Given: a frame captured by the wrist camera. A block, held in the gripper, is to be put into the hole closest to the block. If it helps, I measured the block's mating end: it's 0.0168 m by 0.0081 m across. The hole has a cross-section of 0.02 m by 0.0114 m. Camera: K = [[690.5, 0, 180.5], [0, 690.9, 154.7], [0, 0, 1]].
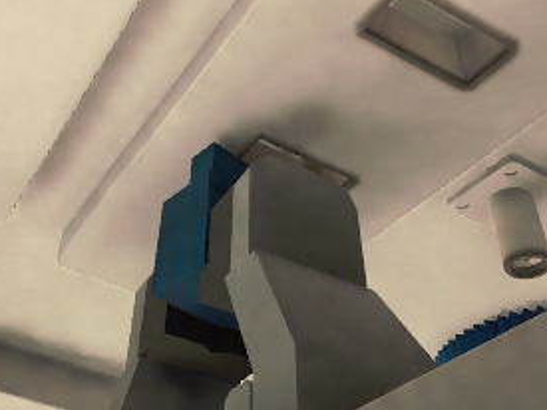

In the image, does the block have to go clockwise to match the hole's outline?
No.
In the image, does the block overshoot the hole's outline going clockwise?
Yes.
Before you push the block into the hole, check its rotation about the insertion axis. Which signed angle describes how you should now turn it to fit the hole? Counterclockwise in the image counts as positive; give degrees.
+11°
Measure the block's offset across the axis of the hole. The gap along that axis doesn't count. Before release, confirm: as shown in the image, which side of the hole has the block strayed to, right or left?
Left
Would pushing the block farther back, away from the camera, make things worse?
No
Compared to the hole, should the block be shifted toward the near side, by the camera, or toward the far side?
Toward the far side, 4.8 mm.
